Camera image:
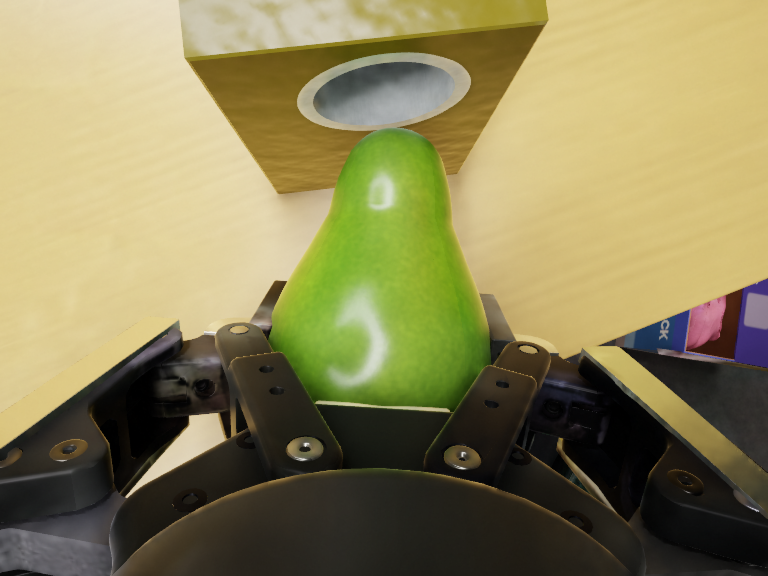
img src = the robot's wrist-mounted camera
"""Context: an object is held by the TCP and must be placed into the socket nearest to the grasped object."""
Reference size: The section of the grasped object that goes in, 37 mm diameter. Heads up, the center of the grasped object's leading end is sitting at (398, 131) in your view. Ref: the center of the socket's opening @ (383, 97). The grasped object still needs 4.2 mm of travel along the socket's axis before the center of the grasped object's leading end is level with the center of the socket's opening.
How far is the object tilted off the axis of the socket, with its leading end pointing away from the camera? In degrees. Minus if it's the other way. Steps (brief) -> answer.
If it were straight, the object would be seen about 70° from end-on
It's seen about 73° from end-on
Its tail end leans 73 - 70 = 3° further from the camera, so its leading end points nearer to the camera
Answer: -3
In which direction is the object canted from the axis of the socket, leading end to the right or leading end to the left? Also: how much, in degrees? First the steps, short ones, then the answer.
Leading end at (398, 131)
50 mm back along its center line: (383, 296)
If it were straight, that would be at (419, 295)
The difference has a component of 36.0 px to the left
At about 3.34 px/mm, that's 36.0 / 3.34 = 10.8 mm
Its tail end leans asin(10.8 / 50) = 12° that way, so its leading end points to the right
Answer: Right, 12°
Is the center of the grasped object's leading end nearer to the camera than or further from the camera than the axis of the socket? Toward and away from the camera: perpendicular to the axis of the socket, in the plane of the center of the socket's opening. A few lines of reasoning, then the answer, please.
Leading end at (398, 131), socket at (383, 97)
Gap along the axis ≈ 4.2 mm
Pushed straight in, it lands at (396, 118)
Its miss has a component of 22.3 px further from the camera
Scale that way ≈ 1.38 px/mm
Offset = 22.3 / 1.38 = 16.2 mm
Answer: Further
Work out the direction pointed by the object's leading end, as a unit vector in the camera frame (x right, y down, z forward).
[0.09, -1.00, 0.01]
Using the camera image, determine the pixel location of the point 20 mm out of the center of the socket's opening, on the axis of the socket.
(393, 169)
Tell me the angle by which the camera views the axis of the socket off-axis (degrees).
67°
